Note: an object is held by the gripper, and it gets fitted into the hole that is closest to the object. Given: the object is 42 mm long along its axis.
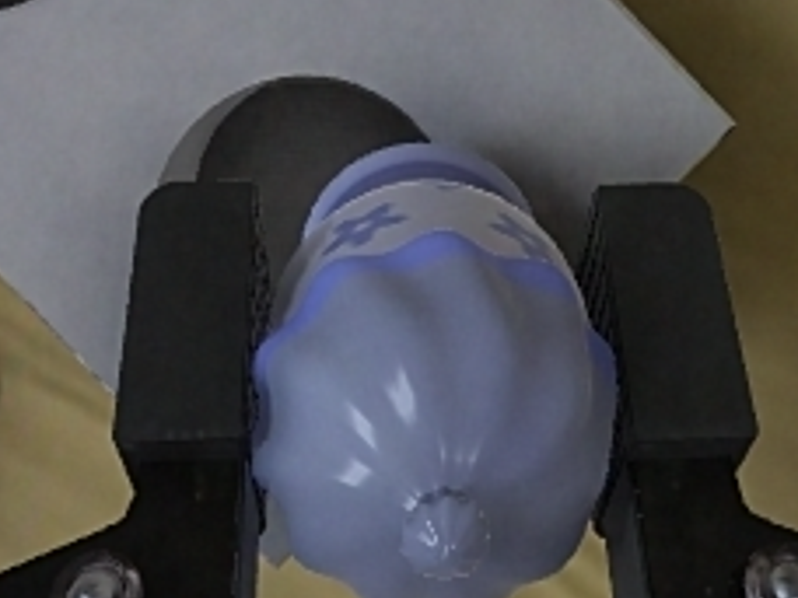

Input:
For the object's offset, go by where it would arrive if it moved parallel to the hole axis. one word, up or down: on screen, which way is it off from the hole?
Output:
down

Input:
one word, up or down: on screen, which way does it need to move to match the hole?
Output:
up

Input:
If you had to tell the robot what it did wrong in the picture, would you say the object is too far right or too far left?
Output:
I'd say it's too far right.

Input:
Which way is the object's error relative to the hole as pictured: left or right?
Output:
Right

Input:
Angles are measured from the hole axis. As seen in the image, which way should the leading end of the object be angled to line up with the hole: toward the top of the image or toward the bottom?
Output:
bottom

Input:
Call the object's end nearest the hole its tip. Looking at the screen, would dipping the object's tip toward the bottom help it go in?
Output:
Yes
